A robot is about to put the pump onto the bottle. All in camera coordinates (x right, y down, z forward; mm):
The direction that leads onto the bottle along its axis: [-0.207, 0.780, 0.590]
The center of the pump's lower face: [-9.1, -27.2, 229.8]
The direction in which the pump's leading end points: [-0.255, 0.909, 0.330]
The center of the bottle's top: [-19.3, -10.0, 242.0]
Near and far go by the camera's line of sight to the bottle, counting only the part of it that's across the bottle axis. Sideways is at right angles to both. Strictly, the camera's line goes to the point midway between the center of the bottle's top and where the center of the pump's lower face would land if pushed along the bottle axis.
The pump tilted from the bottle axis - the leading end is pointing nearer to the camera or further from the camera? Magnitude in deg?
nearer, 17°
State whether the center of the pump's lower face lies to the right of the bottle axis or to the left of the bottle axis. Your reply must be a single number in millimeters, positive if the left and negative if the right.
-6
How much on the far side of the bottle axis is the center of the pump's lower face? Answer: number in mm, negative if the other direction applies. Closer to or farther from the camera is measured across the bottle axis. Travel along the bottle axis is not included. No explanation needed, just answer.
+1
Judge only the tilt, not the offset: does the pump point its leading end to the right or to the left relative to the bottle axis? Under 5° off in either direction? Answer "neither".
neither
